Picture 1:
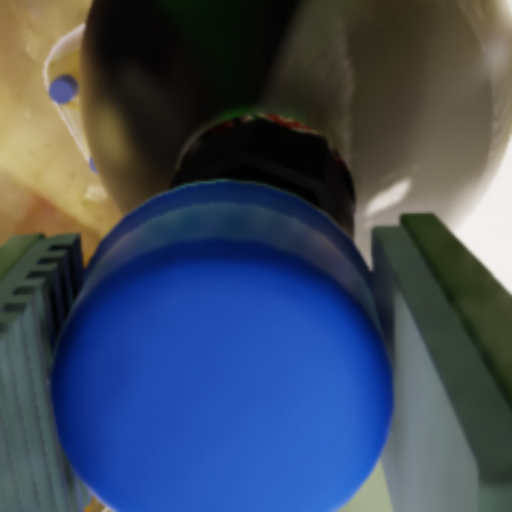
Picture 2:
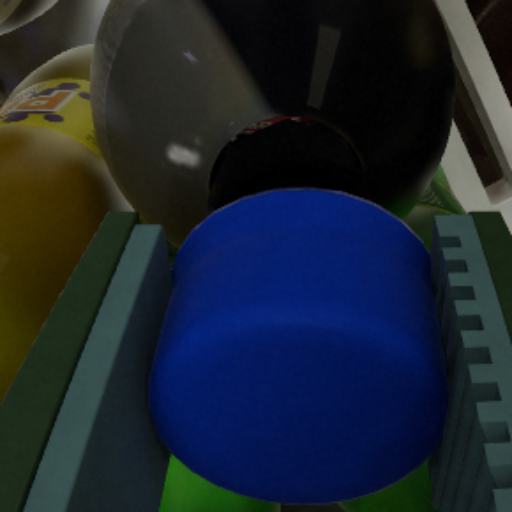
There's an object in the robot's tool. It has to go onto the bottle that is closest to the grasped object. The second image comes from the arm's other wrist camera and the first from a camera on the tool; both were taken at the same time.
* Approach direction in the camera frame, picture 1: [0.09, -0.46, 0.88]

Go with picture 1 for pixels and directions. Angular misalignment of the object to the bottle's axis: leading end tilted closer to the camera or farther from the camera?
Farther

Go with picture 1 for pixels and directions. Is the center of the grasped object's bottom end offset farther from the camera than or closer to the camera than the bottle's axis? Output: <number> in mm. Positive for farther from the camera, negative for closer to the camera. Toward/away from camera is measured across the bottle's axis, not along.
0.0
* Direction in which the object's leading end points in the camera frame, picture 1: [-0.02, -0.33, 0.94]
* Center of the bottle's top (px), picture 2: (293, 233)
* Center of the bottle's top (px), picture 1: (249, 251)
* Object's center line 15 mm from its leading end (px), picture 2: (298, 402)

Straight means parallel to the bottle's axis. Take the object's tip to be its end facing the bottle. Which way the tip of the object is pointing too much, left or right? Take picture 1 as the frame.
It points too much to the left.

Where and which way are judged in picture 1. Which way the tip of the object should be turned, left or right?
It should be turned to the right.
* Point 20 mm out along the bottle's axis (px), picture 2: (305, 309)
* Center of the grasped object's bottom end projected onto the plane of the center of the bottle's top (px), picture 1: (249, 251)
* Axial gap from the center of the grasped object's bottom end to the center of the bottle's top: 19.1 mm
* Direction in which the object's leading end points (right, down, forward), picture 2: [0.03, -0.52, 0.85]
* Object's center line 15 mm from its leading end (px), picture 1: (221, 397)
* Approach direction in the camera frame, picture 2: [-0.08, -0.39, 0.92]
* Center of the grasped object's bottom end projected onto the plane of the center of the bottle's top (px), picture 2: (293, 233)
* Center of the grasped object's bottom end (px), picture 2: (304, 305)
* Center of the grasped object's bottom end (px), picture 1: (227, 331)
